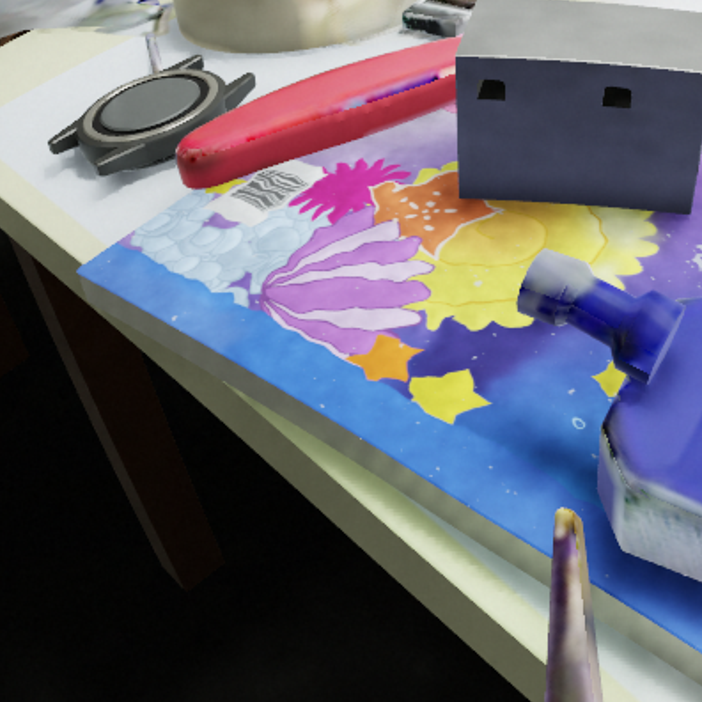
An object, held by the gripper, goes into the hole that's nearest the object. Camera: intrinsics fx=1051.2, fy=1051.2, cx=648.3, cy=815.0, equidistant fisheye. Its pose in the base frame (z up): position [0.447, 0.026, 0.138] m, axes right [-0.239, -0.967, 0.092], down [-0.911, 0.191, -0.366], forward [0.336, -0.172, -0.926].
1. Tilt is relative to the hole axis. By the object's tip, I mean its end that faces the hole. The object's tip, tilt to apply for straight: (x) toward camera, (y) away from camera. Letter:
y
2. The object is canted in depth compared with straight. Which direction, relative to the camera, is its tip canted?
Toward the camera
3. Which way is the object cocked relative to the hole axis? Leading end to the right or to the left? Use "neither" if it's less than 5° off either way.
Left
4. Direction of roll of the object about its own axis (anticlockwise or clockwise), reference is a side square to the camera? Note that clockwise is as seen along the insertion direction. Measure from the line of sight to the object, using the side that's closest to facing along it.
Anticlockwise
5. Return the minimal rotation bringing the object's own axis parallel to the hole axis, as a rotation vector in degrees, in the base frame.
[4, 13, -7]
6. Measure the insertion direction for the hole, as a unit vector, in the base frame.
[0.96, -0.27, 0.00]
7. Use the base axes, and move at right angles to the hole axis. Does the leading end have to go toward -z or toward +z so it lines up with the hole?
-z
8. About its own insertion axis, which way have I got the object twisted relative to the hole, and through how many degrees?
Counterclockwise, through 22 degrees.
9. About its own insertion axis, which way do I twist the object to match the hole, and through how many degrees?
Clockwise, through 22 degrees.
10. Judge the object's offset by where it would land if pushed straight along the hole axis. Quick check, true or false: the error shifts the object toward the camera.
True
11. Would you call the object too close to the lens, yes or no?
Yes
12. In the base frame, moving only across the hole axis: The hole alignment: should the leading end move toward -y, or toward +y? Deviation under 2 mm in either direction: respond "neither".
neither
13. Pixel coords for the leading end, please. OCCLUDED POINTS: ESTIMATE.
[566, 510]
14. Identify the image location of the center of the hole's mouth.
[617, 97]
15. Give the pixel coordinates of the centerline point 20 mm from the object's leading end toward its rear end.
[574, 671]
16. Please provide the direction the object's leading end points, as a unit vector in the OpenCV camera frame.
[-0.06, -0.99, 0.13]
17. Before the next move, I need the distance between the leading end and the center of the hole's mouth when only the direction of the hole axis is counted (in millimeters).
111.1 mm
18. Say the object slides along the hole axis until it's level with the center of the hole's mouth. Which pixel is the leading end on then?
[617, 67]
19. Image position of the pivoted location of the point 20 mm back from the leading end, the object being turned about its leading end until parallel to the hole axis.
[553, 654]
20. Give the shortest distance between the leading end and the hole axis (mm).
6.9 mm
